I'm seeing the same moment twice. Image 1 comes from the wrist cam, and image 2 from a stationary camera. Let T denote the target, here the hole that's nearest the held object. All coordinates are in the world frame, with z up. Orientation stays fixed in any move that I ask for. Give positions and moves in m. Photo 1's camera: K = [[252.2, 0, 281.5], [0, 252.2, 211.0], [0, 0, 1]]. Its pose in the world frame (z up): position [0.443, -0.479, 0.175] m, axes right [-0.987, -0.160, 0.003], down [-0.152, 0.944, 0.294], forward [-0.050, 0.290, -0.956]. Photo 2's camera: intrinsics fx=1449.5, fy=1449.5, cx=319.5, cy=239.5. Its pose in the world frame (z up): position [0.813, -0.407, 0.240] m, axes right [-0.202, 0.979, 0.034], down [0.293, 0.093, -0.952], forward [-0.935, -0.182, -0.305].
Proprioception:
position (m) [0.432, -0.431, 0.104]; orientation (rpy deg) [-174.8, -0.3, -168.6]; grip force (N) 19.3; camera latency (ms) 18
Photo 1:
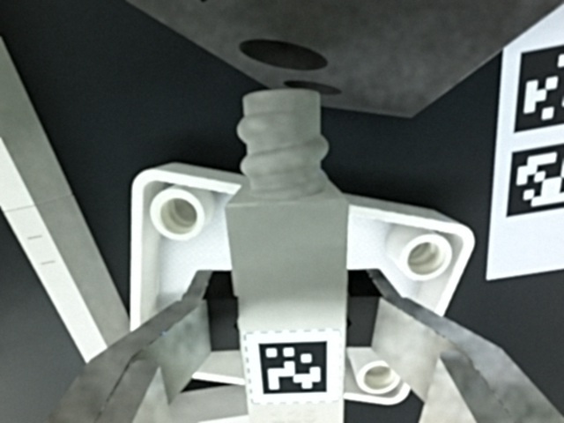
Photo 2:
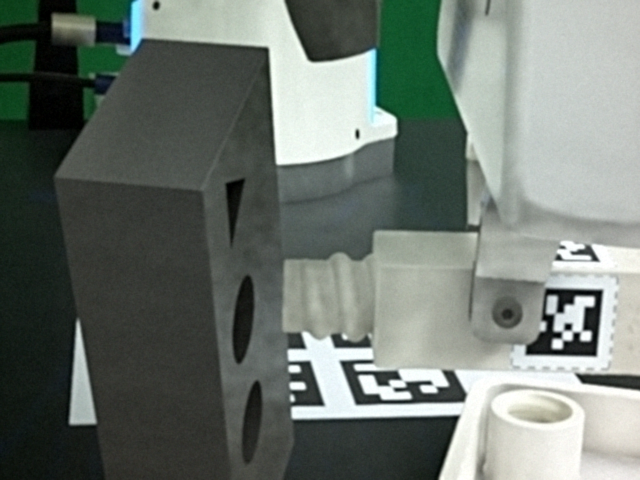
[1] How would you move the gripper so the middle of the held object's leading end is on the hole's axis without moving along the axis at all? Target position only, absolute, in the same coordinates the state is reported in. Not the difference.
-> [0.433, -0.431, 0.096]

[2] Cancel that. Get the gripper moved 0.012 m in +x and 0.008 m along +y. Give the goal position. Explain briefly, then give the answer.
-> Now at [0.432, -0.431, 0.104]
Move by [0.012, 0.008, 0.000]
x: 0.432 + 0.012 = 0.444
y: -0.431 + 0.008 = -0.423
z: 0.104 + 0.000 = 0.104
Final answer: [0.444, -0.423, 0.104]
